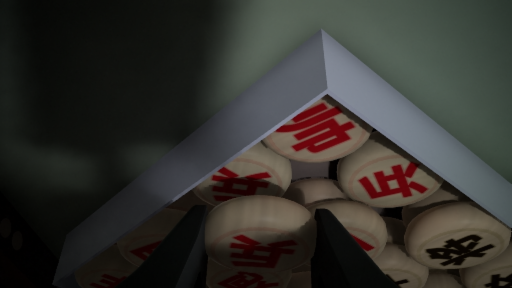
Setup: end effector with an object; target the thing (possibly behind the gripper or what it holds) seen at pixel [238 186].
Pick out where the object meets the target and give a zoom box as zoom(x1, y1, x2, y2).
zoom(150, 38, 400, 288)
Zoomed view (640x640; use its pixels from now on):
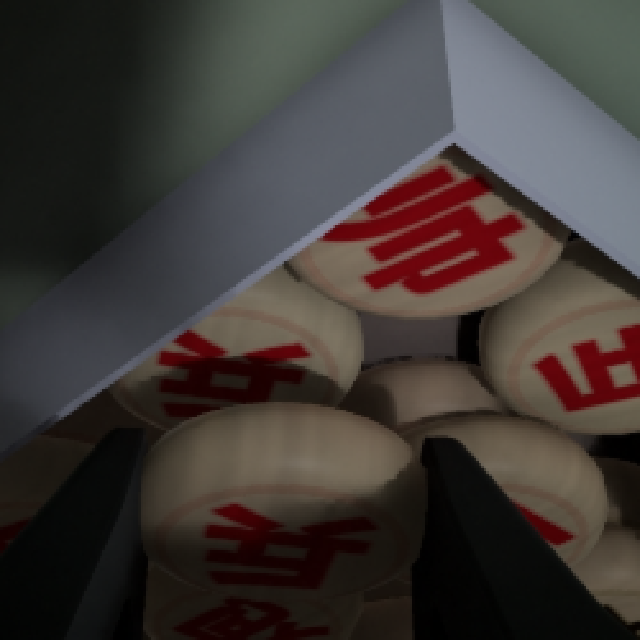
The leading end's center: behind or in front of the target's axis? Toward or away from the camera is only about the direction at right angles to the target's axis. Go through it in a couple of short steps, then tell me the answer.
Leading end at [283, 468], target at [225, 379]
Gap along the axis ≈ 11.5 mm
Pushed straight on, it lands at [284, 365]
Its miss has a component of 16.0 px toward the viewer
Scale that way ≈ 6.06 px/mm
Offset = 16.0 / 6.06 = 2.6 mm
=> in front
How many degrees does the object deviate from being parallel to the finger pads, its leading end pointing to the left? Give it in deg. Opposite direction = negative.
0
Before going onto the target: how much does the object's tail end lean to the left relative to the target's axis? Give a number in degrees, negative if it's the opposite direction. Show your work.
Leading end at [283, 468]
10 mm back along its center line: [281, 570]
If it were straight, that would be at [281, 569]
The difference has a component of 0.6 px to the left
At about 11.72 px/mm, that's 0.6 / 11.72 = 0.1 mm
Its tail end leans asin(0.1 / 10) = 1° that way, so its leading end points to the right
=> 1
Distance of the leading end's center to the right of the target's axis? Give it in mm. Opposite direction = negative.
5.6
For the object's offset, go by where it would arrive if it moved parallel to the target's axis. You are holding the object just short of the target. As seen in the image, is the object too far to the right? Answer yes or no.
Yes
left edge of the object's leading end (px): [142, 463]
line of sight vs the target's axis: 55°
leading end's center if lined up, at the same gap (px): [221, 482]
